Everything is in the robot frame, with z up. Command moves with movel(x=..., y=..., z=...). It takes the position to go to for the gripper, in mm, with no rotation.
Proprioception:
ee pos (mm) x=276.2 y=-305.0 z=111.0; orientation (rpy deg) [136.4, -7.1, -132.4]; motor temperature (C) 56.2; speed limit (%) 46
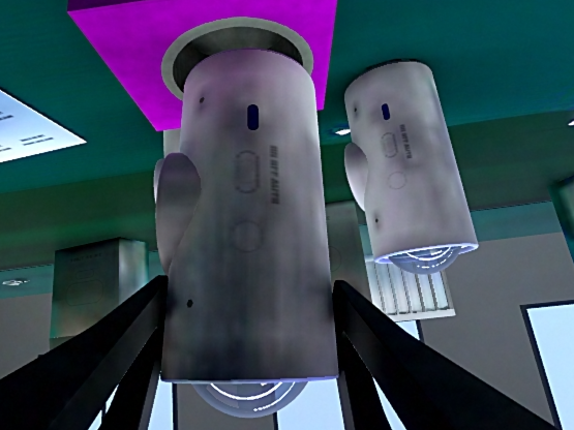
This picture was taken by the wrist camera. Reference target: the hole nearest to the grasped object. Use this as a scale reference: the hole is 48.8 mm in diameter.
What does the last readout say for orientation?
[136.4, -7.1, -132.4]
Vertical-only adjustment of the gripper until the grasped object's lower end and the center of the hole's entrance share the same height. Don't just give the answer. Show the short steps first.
Now at x=276.2 y=-305.0 z=111.0
Move by x=0.0 y=0.0 z=-8.8
x: 276.2 + 0.0 = 276.2
y: -305.0 + 0.0 = -305.0
z: 111.0 - 8.8 = 102.2
Answer: movel(x=276.2, y=-305.0, z=102.2)
